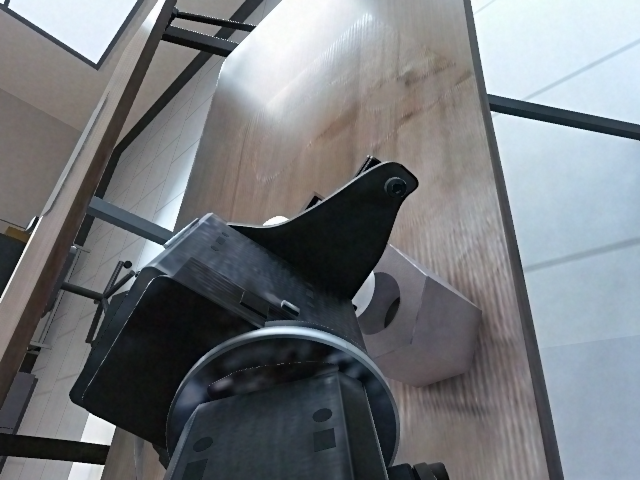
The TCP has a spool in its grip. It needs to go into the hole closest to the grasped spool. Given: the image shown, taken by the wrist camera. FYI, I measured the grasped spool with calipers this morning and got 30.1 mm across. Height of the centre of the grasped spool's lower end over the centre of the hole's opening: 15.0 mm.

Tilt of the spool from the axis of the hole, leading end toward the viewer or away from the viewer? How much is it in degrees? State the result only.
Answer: 0°

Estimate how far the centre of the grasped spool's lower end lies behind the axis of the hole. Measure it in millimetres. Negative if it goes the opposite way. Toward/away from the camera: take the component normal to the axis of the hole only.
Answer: 2.3

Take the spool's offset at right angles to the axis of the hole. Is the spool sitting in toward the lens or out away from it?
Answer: out

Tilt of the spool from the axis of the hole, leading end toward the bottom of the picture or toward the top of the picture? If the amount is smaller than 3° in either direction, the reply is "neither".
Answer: neither

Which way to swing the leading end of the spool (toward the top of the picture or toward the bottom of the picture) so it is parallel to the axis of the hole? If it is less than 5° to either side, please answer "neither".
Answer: neither

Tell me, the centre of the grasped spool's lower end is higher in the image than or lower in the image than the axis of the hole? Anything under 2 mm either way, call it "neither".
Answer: neither

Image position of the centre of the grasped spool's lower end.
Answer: [349, 290]

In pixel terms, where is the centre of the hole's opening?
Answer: [373, 302]

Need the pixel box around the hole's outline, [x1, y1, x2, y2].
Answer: [348, 272, 400, 334]

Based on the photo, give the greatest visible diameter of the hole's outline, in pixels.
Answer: 65

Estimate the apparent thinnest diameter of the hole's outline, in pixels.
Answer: 48

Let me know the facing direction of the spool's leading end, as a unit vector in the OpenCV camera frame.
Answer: [0.71, 0.39, 0.59]

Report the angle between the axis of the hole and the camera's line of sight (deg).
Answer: 43

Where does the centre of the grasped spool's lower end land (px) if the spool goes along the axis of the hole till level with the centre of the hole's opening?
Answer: [370, 300]
